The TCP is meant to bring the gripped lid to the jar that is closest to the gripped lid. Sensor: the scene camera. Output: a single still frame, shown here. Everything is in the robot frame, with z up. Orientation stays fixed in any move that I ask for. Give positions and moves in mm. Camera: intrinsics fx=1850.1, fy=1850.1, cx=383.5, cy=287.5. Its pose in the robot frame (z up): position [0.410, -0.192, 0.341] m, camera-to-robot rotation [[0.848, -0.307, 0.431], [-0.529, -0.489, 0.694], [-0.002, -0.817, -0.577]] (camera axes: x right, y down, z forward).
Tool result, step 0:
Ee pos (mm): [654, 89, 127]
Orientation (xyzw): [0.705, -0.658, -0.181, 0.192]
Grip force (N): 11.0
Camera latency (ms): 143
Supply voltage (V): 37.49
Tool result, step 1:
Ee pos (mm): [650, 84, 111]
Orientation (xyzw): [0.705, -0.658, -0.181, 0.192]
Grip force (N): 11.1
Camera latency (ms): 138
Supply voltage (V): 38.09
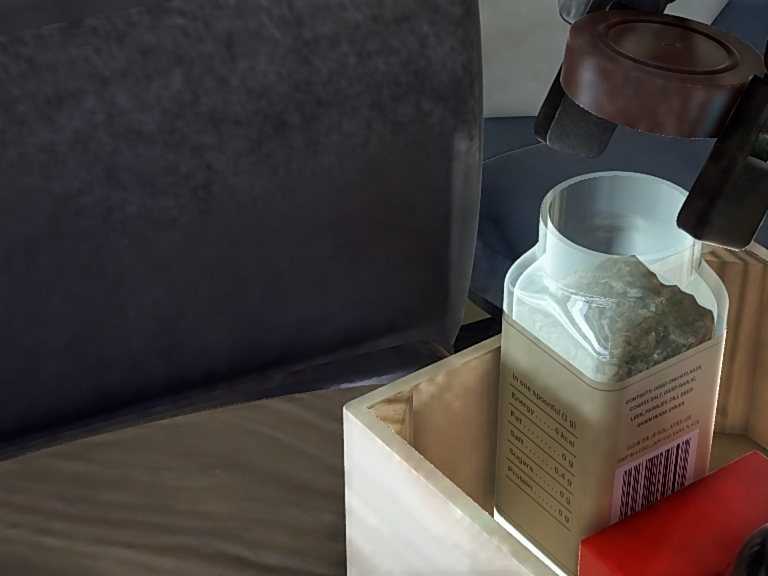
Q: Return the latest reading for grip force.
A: 11.1 N
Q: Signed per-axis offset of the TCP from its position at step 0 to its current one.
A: [-4, -5, -16]
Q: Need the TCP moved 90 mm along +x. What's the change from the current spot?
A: [90, 0, 0]
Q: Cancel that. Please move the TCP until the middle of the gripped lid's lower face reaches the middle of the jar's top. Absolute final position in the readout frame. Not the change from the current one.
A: [645, 86, 80]
